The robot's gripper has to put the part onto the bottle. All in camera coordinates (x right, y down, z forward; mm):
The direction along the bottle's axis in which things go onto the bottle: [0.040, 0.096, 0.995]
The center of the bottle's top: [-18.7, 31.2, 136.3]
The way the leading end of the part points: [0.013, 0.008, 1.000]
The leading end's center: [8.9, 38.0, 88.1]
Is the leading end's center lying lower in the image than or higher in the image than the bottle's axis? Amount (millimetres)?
lower, 11.4 mm
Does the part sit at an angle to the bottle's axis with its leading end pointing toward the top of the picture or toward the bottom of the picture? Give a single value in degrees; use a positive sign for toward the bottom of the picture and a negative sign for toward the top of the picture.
-5
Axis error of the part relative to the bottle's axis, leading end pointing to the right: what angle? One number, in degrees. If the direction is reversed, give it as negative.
-2
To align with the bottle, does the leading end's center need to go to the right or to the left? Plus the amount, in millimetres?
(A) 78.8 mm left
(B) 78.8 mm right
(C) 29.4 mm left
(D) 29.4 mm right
C
